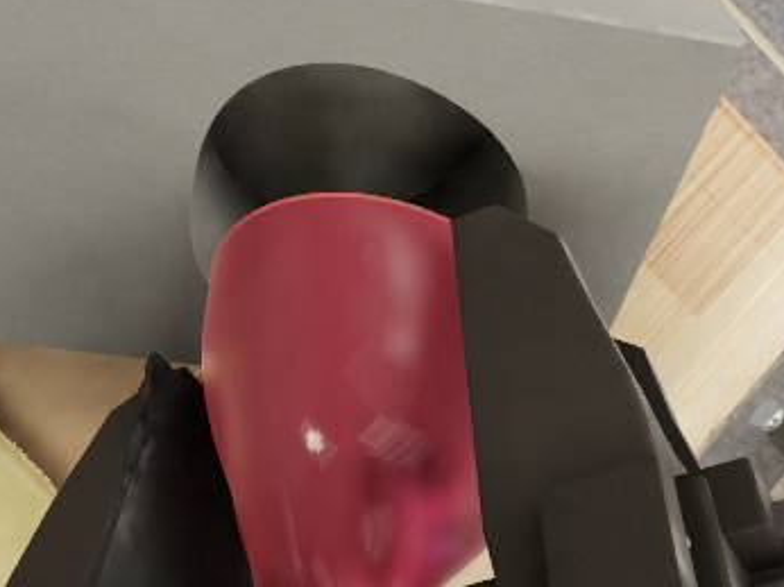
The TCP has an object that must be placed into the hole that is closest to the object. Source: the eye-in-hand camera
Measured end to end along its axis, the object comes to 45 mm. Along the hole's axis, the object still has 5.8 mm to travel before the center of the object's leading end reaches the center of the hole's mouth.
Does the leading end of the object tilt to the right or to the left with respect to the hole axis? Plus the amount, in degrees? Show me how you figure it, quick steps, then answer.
Leading end at [354, 302]
30 mm back along its center line: [362, 523]
If it were straight, that would be at [363, 498]
The difference has a component of 2.4 px to the left
At about 9.25 px/mm, that's 2.4 / 9.25 = 0.3 mm
Its back end leans asin(0.3 / 30) = 1° that way, so its leading end points to the right
So: 1 degree right
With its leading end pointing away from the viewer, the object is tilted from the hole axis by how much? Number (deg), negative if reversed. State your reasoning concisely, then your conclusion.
If it were straight, the object would be seen about 44° from end-on
It's seen about 53° from end-on
Its back end leans 53 - 44 = 9° away from the viewer, so its leading end points toward the viewer
So: -9
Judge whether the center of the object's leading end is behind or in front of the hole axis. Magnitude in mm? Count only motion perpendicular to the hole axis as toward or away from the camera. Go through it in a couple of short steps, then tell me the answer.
Leading end at [354, 302], hole at [350, 212]
Gap along the axis ≈ 5.8 mm
Pushed straight in, it lands at [352, 272]
Its miss has a component of 59.9 px away from the viewer
Scale that way ≈ 5.85 px/mm
Offset = 59.9 / 5.85 = 10.2 mm
So: 10.2 mm behind
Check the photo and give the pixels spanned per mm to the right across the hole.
7.9
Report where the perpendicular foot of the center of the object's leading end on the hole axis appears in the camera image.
[351, 242]
